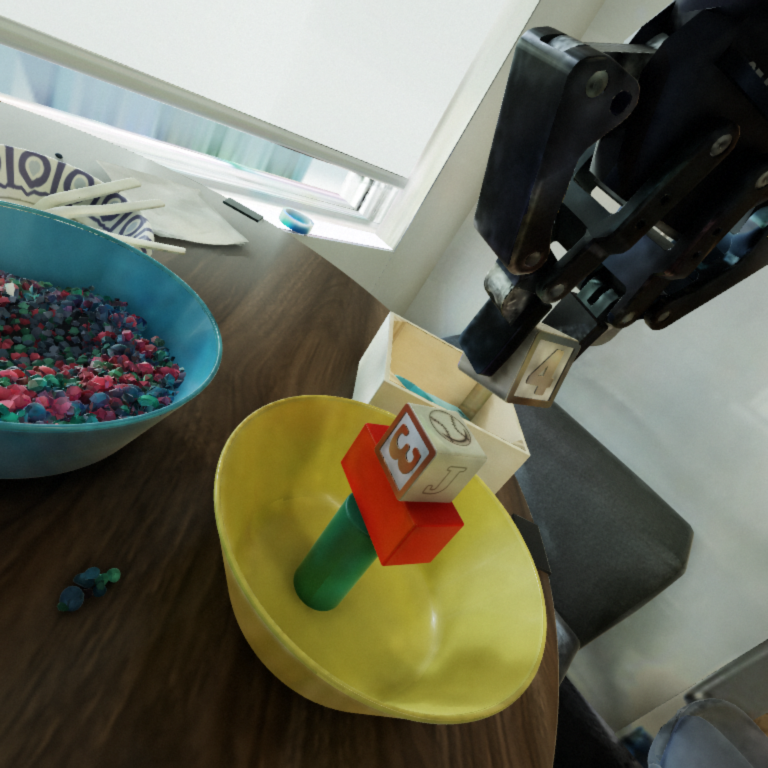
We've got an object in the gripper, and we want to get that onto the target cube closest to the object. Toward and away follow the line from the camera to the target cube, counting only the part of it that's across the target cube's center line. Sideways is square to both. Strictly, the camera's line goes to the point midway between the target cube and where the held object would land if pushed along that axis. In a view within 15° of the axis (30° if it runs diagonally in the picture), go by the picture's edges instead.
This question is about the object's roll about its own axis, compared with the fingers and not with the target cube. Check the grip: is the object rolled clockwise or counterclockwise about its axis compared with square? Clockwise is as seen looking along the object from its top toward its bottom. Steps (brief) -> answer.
Across its bottom, its midline runs from (478, 372) to (528, 406)
Square in the fingers, that would run from (480, 373) to (526, 406)
So it's rolled about 6° counterclockwise
=> counterclockwise
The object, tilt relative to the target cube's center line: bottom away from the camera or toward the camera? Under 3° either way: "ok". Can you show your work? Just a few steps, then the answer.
Bottom at (502, 388)
20 mm back along its center line: (523, 345)
If it were straight, that would be at (532, 352)
The difference has a component of 1.5 px away from the camera
At about 0.64 px/mm, that's 1.5 / 0.64 = 2.3 mm
Its top leans asin(2.3 / 20) = 7° that way, so its bottom points toward the camera
=> toward
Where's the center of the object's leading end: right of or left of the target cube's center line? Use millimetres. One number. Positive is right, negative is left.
6.7
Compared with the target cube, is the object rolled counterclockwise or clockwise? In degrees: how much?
counterclockwise, 3°
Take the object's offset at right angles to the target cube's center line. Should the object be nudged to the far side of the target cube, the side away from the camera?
No
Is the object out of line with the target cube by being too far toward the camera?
No
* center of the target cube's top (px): (448, 429)
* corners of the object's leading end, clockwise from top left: (455, 368), (499, 376), (549, 409), (505, 403)
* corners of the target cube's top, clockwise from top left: (406, 400), (457, 410), (490, 458), (437, 452)
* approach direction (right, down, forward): [-0.49, 0.74, 0.46]
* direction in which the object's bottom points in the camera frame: [-0.36, 0.88, 0.30]
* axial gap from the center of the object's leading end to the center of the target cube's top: 24.6 mm
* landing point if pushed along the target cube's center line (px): (468, 429)
